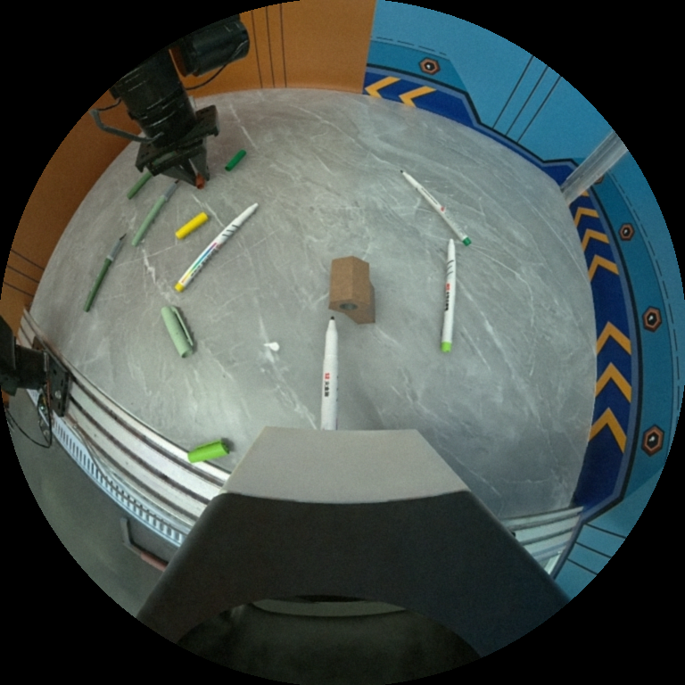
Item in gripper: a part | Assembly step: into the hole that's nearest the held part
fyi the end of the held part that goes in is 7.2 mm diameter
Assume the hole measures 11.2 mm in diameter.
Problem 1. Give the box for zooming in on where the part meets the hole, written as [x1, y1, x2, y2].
[280, 290, 380, 390]
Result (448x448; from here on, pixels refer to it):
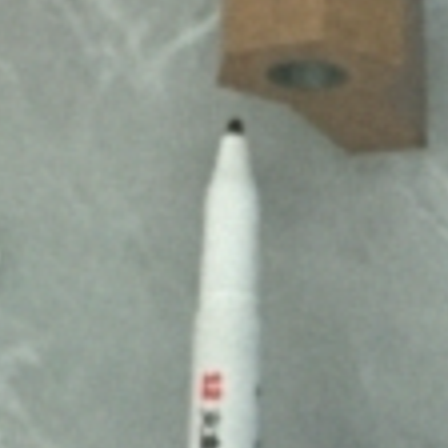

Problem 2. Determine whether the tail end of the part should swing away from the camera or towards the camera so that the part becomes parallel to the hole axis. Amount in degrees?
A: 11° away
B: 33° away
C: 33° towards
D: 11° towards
A

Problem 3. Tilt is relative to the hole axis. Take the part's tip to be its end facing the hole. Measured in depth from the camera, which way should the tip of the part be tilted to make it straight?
Toward the camera

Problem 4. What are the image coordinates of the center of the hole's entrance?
[306, 75]

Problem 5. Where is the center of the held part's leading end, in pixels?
[235, 118]

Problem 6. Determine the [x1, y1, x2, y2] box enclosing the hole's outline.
[271, 62, 342, 87]

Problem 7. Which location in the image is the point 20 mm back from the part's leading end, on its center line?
[231, 234]

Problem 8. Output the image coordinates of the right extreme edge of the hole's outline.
[342, 76]

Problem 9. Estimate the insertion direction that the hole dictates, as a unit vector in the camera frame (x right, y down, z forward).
[0.02, -0.98, 0.20]

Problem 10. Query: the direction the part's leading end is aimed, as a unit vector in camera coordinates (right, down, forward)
[0.02, -0.92, 0.38]

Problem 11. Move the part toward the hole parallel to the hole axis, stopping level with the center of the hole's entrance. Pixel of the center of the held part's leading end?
[236, 81]

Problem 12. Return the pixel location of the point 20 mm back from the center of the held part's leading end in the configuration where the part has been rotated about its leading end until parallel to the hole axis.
[230, 241]

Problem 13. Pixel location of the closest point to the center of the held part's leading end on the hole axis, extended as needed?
[305, 113]
